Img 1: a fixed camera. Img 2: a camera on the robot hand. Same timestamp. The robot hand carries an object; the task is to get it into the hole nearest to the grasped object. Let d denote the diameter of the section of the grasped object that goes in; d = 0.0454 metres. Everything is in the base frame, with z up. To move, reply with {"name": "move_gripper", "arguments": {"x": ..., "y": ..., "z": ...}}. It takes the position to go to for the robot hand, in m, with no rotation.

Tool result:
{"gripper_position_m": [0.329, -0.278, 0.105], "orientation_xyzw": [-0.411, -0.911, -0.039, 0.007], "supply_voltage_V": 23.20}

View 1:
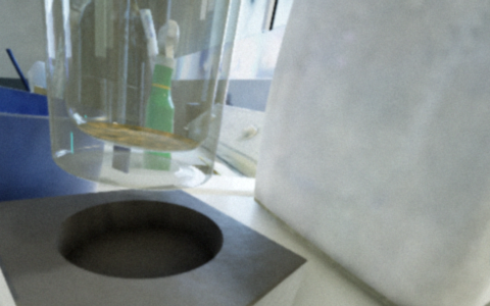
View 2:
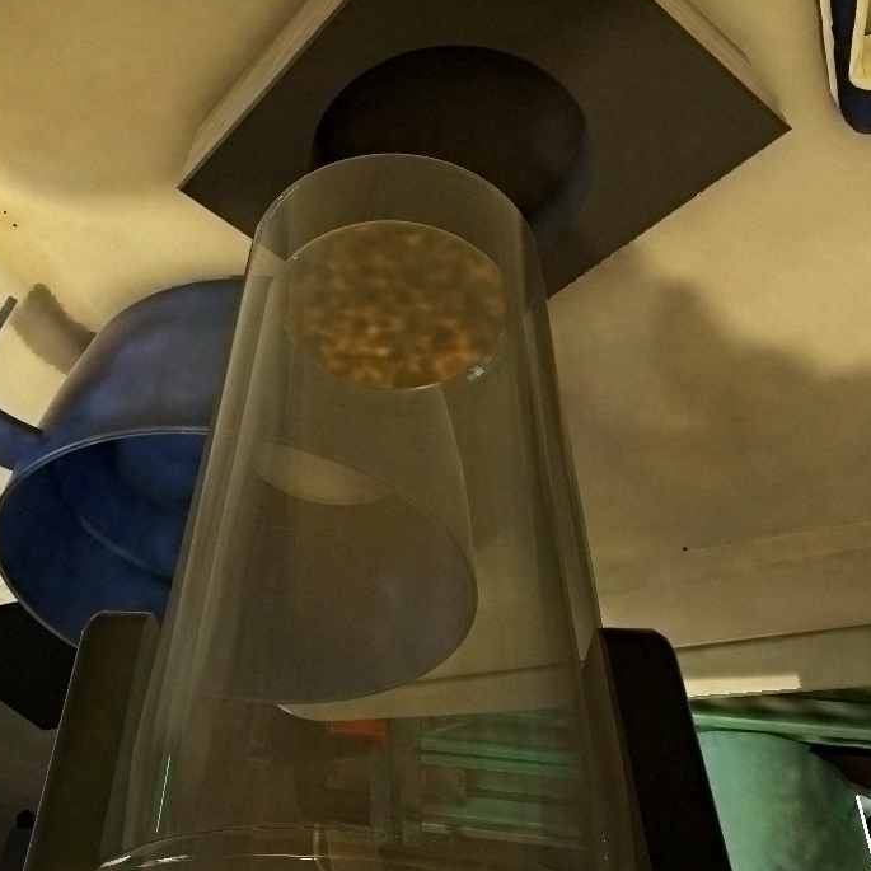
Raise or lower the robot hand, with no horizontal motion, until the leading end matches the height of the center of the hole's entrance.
{"name": "move_gripper", "arguments": {"x": 0.329, "y": -0.278, "z": 0.088}}
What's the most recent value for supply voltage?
23.20 V
